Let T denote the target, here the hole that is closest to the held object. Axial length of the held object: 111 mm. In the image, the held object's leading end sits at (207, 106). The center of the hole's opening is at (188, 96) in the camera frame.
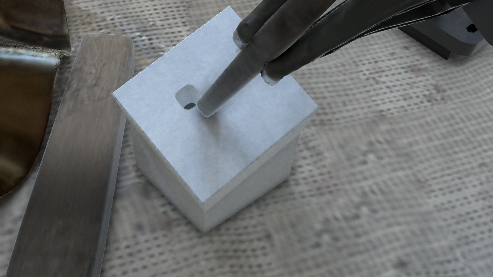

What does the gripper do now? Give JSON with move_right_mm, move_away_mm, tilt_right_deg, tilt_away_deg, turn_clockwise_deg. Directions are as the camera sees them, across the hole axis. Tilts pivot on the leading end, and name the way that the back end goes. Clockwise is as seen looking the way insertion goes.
{"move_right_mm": -6.5, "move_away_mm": 5.2, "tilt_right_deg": -11, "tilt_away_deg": 5, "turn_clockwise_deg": 0}
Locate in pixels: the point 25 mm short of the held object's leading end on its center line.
(222, 90)
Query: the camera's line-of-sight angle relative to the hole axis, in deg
17°
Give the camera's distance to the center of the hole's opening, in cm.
19.4 cm
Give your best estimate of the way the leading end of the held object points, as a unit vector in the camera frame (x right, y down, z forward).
[-0.27, 0.13, 0.95]
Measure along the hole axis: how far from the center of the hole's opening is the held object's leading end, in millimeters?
3.3 mm
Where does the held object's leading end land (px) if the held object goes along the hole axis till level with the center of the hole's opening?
(207, 108)
